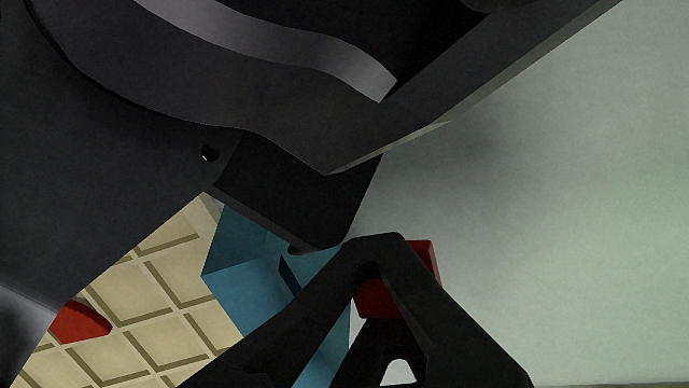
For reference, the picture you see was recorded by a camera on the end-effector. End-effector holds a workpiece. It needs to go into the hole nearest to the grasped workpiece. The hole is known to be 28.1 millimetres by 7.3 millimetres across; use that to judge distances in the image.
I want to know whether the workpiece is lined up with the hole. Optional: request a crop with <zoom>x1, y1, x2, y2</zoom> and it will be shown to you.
<zoom>200, 88, 500, 388</zoom>
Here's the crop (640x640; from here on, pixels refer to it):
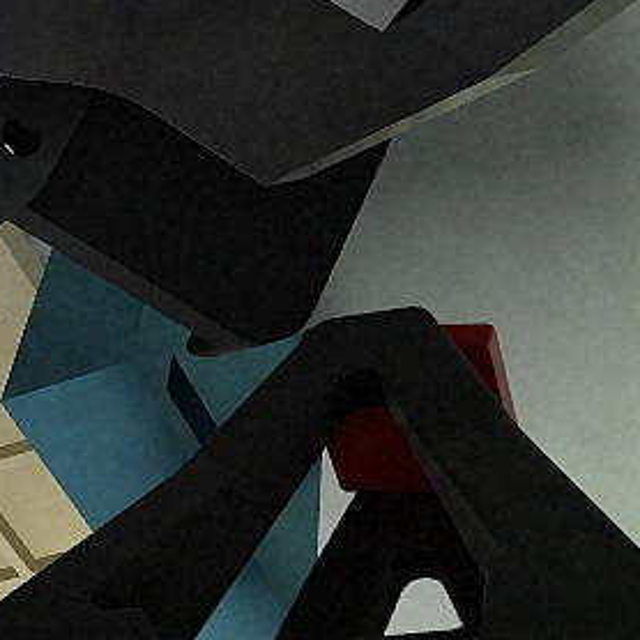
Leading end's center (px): (321, 413)
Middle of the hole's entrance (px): (214, 444)
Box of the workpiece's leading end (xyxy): [292, 327, 348, 493]
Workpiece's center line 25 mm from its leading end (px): (508, 413)
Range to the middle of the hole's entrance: 19.3 cm
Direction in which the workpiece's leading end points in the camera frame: [-0.93, 0.05, 0.37]
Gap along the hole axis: 17.2 mm
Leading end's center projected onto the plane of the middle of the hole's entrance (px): (204, 447)

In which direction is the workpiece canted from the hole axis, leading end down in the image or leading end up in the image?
Up

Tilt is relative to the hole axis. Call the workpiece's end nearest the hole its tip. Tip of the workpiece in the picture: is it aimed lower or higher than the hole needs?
higher

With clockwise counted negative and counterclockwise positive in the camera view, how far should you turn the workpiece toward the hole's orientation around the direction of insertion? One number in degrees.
+2.3°

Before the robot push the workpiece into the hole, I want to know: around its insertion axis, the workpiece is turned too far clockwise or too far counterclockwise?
Too far clockwise

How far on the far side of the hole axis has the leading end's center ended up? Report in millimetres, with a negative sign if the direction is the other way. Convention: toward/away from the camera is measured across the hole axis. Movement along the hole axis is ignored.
-4.1

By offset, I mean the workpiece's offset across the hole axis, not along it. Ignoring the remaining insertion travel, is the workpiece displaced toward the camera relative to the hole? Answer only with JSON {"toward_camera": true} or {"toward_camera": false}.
{"toward_camera": true}

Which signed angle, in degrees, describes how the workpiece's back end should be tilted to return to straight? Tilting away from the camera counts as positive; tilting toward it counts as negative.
+6.0°

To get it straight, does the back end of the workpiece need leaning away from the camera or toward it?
Away from the camera
